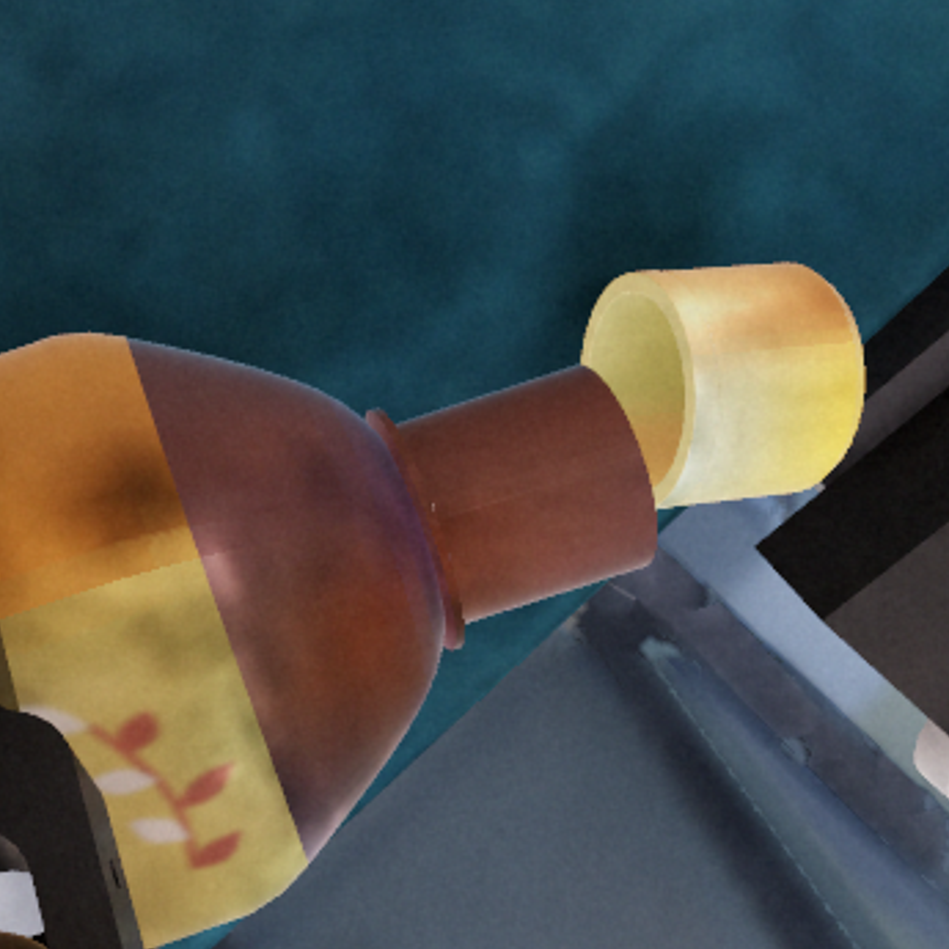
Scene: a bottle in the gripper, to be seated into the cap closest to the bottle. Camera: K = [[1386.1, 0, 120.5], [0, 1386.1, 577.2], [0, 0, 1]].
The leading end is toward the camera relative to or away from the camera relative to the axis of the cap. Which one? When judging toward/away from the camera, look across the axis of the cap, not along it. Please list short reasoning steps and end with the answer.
Leading end at [609, 465], cap at [632, 392]
Gap along the axis ≈ 13.0 mm
Pushed straight in, it lands at [714, 455]
Its miss has a component of 76.9 px toward the camera
Scale that way ≈ 4.07 px/mm
Offset = 76.9 / 4.07 = 18.9 mm
So: Toward
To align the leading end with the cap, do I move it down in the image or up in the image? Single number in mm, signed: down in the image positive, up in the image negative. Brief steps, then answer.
Leading end at [609, 465], cap at [632, 392]
Gap along the axis ≈ 13.0 mm
Pushed straight in, it lands at [714, 455]
Its miss has a component of 69.7 px down in the image
Scale that way ≈ 8.02 px/mm
Offset = 69.7 / 8.02 = 8.7 mm
So: -8.7
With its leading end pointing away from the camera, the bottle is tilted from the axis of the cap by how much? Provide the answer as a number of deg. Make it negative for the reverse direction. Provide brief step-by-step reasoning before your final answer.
If it were straight, the bottle would be seen about 64° from end-on
It's seen about 73° from end-on
Its tail end leans 73 - 64 = 9° away from the camera, so its leading end points toward the camera
So: -9
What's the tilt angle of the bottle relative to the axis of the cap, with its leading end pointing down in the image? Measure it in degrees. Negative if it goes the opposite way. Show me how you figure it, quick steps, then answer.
Leading end at [609, 465]
50 mm back along its center line: [205, 600]
If it were straight, that would be at [191, 506]
The difference has a component of 98.7 px down in the image
At about 8.56 px/mm, that's 98.7 / 8.56 = 11.5 mm
Its tail end leans asin(11.5 / 50) = 13° that way, so its leading end points up in the image
So: -13
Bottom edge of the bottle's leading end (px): [641, 566]
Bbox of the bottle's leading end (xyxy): [565, 364, 658, 565]
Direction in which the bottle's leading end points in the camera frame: [0.95, -0.32, -0.05]
